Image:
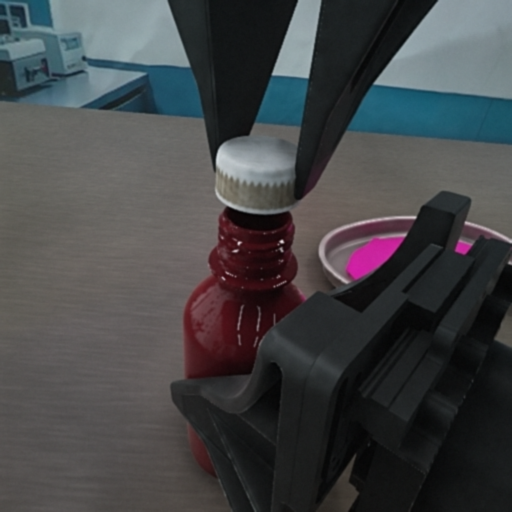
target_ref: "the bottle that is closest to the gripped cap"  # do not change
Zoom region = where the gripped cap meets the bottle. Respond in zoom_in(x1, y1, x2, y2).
zoom_in(190, 130, 330, 270)
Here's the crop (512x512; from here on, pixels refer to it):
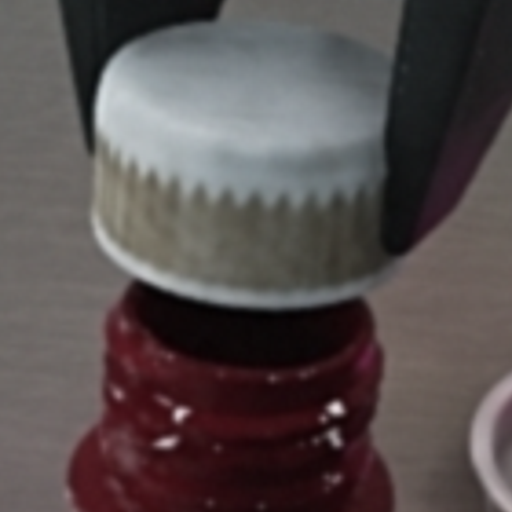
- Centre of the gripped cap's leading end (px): [253, 228]
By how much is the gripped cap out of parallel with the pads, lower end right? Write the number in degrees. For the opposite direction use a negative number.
-1
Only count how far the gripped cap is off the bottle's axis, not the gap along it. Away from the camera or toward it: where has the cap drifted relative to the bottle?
Away from it
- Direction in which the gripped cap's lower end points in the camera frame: [-0.07, 0.80, 0.60]
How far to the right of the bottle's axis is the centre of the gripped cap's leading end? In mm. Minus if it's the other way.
-0.3
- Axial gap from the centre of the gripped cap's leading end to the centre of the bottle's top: 5.7 mm
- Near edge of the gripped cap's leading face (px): [245, 309]
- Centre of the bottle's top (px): [248, 308]
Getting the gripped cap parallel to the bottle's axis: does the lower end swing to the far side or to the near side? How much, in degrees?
Near side, 1 degree
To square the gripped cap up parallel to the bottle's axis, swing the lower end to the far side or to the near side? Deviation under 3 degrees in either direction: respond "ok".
ok
